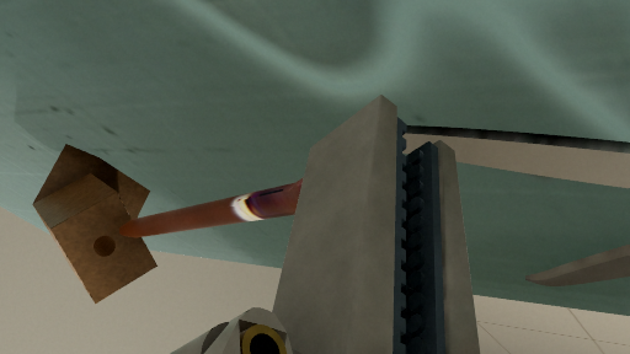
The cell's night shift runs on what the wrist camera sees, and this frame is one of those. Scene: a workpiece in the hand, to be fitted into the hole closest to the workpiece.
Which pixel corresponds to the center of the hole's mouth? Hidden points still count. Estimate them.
(104, 246)
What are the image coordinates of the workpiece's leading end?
(123, 230)
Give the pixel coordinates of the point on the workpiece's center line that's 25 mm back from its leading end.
(148, 225)
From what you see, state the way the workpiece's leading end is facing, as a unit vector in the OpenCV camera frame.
[-0.56, 0.13, 0.82]
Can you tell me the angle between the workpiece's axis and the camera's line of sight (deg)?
19.0°
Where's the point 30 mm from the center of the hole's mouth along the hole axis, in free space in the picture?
(124, 267)
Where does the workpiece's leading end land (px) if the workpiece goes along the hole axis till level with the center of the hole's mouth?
(122, 229)
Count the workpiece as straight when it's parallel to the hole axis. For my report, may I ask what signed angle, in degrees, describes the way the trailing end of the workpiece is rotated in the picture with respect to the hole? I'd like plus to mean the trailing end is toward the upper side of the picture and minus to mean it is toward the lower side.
+15.3°
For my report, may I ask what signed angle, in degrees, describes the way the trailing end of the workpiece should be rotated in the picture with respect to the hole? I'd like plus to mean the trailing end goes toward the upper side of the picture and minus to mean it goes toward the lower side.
-15.3°
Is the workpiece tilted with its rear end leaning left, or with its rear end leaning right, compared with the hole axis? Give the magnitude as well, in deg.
right, 6.4°
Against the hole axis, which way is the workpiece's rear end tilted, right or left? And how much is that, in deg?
right, 6.4°
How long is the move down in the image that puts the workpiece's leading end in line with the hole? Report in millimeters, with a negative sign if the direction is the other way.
5
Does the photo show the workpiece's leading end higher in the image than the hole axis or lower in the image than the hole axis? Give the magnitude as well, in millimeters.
higher, 5 mm
